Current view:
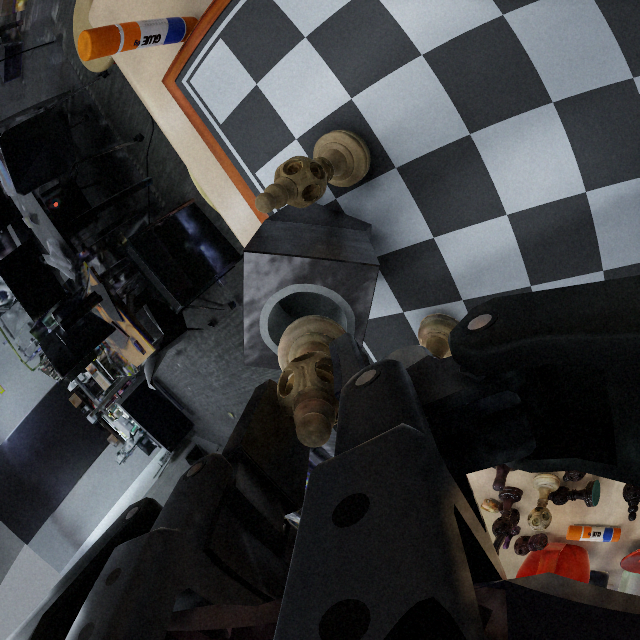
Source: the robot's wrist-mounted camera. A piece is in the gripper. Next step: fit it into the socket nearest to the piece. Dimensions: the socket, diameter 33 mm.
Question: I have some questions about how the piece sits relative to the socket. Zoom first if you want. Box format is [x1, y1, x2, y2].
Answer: [140, 210, 490, 560]
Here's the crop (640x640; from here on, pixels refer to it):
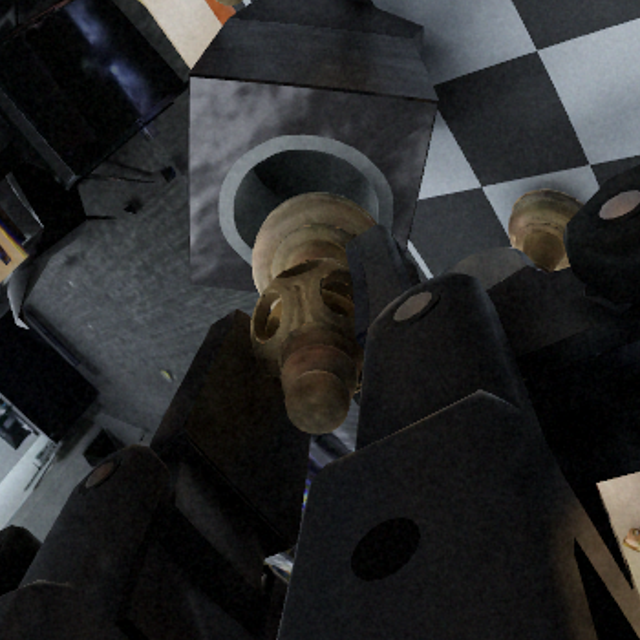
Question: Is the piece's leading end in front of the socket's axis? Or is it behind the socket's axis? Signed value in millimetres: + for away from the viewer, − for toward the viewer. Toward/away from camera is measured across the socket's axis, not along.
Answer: 6
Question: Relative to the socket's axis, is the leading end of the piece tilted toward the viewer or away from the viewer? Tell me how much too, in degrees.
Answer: Away, 19.7°
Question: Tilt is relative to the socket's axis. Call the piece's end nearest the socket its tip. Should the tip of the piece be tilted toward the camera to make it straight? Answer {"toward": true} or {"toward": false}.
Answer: {"toward": true}
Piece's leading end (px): (319, 254)
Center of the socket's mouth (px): (305, 215)
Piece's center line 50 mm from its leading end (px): (317, 353)
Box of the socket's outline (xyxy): [233, 149, 378, 271]
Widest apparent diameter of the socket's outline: 145 px
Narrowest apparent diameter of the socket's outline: 122 px
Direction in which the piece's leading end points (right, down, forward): [-0.01, -0.20, 0.98]
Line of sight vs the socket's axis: 32.5°
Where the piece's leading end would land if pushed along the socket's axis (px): (320, 238)
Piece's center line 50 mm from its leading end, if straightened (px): (311, 438)
